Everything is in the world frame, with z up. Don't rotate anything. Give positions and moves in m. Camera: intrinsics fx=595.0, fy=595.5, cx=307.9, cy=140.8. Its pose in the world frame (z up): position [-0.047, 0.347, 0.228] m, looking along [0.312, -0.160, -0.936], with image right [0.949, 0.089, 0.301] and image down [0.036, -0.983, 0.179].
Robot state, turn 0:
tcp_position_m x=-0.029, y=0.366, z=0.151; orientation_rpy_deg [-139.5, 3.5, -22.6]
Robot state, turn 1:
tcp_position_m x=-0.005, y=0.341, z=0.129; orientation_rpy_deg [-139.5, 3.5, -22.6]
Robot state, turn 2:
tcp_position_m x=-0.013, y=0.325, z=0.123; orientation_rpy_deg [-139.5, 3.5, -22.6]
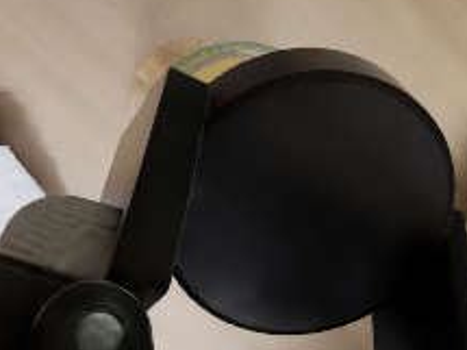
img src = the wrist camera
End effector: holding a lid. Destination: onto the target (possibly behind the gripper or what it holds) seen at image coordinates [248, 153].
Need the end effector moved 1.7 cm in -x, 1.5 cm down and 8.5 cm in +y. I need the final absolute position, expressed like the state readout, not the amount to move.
x=-0.030, y=0.410, z=0.108
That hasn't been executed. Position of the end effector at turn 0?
x=-0.029, y=0.366, z=0.151
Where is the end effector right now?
x=-0.013, y=0.325, z=0.123
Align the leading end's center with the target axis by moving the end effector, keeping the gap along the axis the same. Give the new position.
x=-0.017, y=0.325, z=0.123
